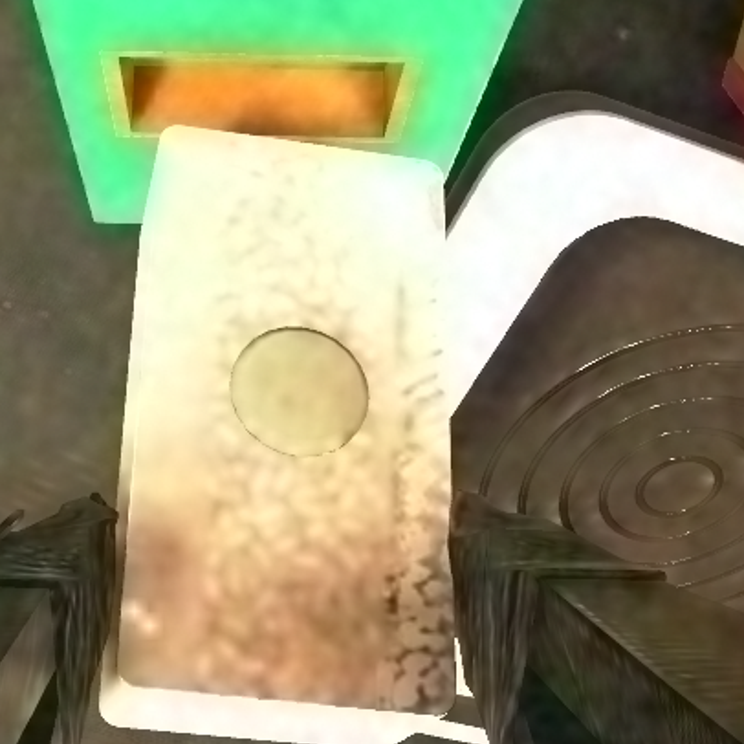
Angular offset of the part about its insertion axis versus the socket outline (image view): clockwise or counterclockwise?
clockwise

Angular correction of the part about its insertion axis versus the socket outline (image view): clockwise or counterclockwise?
counterclockwise

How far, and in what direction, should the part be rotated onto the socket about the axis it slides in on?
9.5 degrees counterclockwise

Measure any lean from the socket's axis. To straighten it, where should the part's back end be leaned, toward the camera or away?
It should be leaned away from the camera.

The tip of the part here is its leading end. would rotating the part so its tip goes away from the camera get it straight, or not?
no

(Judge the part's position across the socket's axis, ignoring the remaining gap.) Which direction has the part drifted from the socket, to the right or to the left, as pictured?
It has drifted to the right.

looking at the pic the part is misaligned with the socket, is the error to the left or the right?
to the right

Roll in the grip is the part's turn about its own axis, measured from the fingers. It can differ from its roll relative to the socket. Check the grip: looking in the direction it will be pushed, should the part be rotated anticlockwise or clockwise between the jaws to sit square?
It should be rotated anticlockwise between the jaws.

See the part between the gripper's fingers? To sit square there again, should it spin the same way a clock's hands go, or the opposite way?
It should spin the opposite way to a clock's hands, by 8.8°.

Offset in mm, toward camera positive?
3.0 mm
